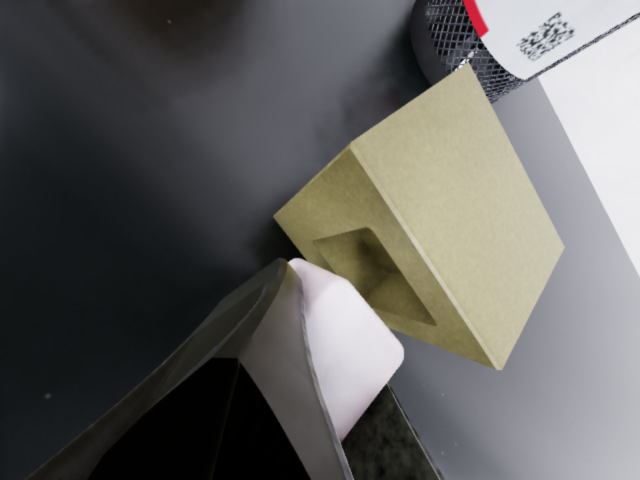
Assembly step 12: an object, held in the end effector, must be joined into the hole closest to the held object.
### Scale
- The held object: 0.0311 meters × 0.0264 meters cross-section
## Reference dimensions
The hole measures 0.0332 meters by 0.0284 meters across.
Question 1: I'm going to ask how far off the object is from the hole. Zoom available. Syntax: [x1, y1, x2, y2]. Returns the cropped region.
[270, 120, 520, 370]
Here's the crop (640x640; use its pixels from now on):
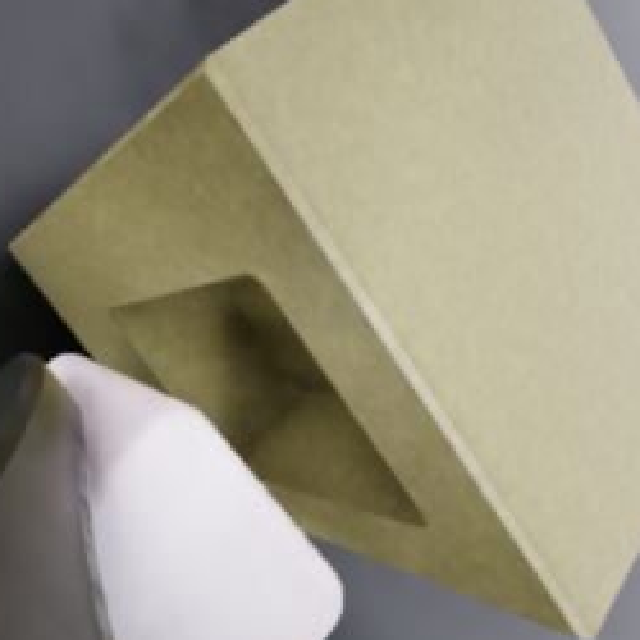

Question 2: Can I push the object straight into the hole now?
Not yet. Swing the object's back end 8.1 degrees closer to the camera, pivoting on its leading end. Twist it 6.2 degrees counterclockwise, as seen from its back end. Then push it straight in.

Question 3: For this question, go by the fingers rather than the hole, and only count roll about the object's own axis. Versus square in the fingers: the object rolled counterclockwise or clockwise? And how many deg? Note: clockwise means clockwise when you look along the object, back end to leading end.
1.0 degrees counterclockwise

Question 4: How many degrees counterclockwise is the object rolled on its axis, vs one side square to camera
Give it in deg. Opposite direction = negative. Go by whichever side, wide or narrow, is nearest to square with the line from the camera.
-31.8
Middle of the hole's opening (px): (237, 398)
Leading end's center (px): (190, 448)
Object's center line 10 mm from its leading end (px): (123, 521)
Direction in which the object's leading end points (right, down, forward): [0.70, -0.67, 0.24]
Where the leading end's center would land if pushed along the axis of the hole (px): (237, 399)
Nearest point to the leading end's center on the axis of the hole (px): (190, 447)
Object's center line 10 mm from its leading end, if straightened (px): (122, 518)
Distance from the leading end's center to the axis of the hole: 0 mm
